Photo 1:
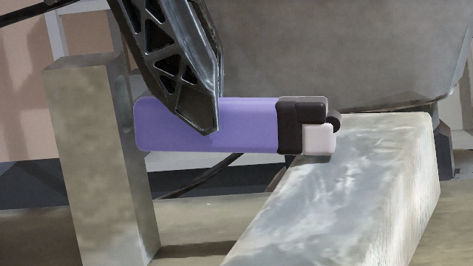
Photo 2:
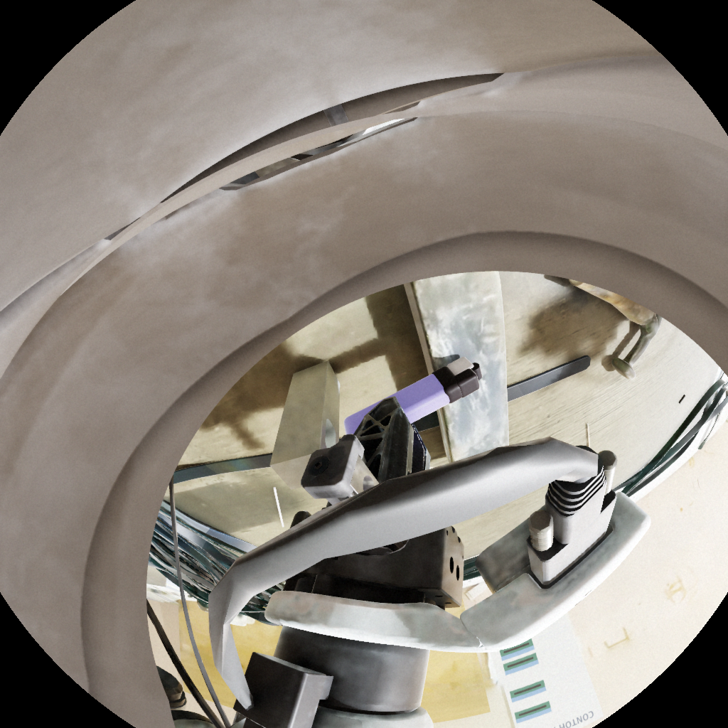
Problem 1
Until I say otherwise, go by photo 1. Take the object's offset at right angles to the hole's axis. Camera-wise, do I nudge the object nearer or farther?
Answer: farther
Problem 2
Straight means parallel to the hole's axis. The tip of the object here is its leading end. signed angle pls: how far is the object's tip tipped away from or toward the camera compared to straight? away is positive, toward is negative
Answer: -7°
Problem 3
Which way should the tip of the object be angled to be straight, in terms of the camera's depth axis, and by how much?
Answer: Away from the camera, 7°
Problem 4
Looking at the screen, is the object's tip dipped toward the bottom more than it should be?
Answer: No
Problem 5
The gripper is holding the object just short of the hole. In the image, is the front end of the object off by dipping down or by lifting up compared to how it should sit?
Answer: up
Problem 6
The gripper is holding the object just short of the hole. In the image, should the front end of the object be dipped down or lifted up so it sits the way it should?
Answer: down
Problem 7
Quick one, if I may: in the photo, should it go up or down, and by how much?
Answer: Up, 8.5 mm
